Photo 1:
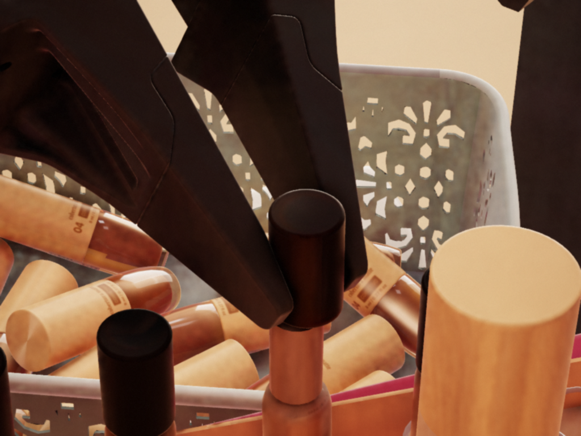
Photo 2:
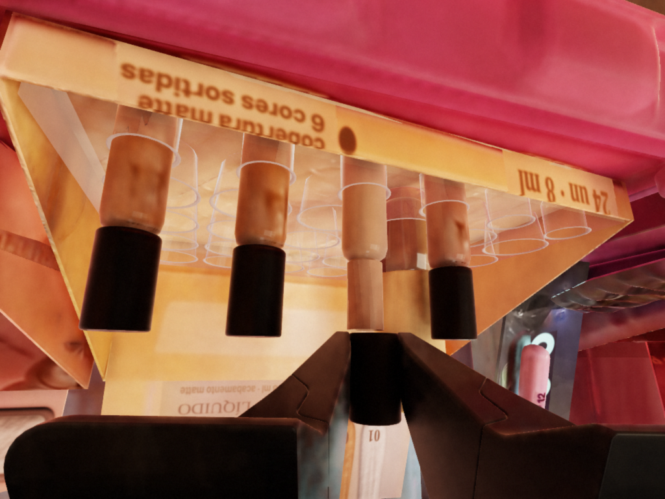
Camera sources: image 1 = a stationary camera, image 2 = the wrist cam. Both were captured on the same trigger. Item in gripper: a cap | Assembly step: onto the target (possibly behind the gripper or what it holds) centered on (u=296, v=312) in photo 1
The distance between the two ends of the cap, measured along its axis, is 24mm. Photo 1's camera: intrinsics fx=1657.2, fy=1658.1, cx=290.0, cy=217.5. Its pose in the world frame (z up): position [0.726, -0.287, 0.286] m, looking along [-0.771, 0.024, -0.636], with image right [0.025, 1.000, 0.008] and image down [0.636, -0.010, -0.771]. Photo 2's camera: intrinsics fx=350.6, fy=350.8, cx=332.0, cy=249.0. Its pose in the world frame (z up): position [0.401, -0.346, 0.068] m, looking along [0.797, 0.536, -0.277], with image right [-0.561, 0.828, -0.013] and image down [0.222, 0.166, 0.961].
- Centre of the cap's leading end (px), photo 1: (306, 304)
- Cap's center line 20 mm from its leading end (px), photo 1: (308, 227)
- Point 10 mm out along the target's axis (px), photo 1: (297, 274)
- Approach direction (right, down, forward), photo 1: [-0.01, 0.77, 0.64]
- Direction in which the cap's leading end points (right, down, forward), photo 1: [-0.01, 0.77, 0.64]
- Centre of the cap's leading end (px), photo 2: (373, 333)
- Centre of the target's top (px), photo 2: (365, 330)
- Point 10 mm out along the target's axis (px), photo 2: (365, 365)
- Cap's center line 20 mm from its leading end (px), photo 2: (374, 406)
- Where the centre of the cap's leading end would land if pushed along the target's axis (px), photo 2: (373, 330)
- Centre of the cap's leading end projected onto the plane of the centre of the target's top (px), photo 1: (306, 307)

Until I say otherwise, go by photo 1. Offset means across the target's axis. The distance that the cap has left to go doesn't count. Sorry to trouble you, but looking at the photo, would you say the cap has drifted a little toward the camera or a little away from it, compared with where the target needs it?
away

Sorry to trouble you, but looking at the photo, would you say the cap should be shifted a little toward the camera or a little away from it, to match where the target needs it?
toward

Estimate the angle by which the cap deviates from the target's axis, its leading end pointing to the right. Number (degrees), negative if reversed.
0

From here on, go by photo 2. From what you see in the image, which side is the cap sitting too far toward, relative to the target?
The right

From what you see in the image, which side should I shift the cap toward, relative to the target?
The left
